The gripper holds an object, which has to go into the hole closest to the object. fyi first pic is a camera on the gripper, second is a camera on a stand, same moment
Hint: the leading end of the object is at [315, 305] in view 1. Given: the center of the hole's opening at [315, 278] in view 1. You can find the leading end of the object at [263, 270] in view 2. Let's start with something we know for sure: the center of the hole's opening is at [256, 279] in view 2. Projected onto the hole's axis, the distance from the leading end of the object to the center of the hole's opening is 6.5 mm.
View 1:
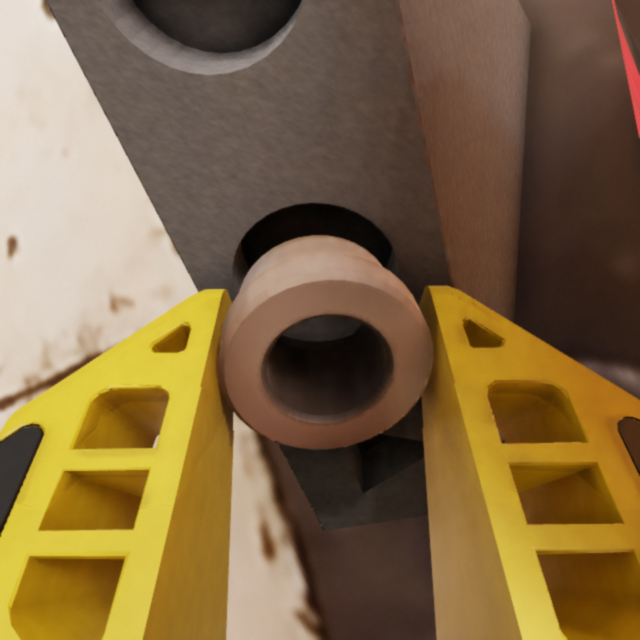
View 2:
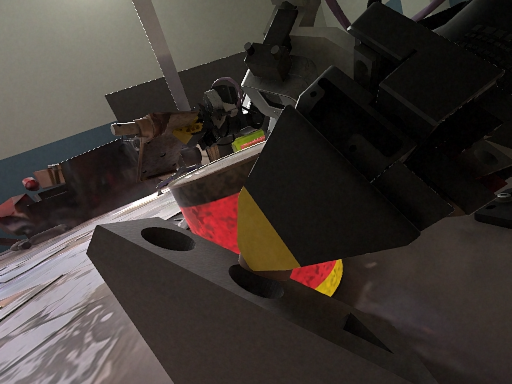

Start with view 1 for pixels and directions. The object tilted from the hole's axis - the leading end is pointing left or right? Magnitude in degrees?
Left, 6°
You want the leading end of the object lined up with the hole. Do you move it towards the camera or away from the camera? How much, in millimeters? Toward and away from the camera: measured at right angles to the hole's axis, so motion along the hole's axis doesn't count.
Towards, 1.8 mm
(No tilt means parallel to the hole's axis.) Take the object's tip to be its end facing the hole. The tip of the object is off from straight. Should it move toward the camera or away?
toward
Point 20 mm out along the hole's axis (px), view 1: [312, 344]
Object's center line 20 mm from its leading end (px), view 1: [326, 364]
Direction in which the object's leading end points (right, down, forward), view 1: [-0.10, -0.50, 0.86]
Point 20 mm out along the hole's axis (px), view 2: [269, 246]
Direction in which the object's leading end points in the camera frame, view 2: [-0.30, 0.95, -0.12]
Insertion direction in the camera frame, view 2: [-0.36, 0.93, 0.04]
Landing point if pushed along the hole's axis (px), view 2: [258, 281]
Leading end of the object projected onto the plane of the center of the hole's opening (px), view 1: [316, 285]
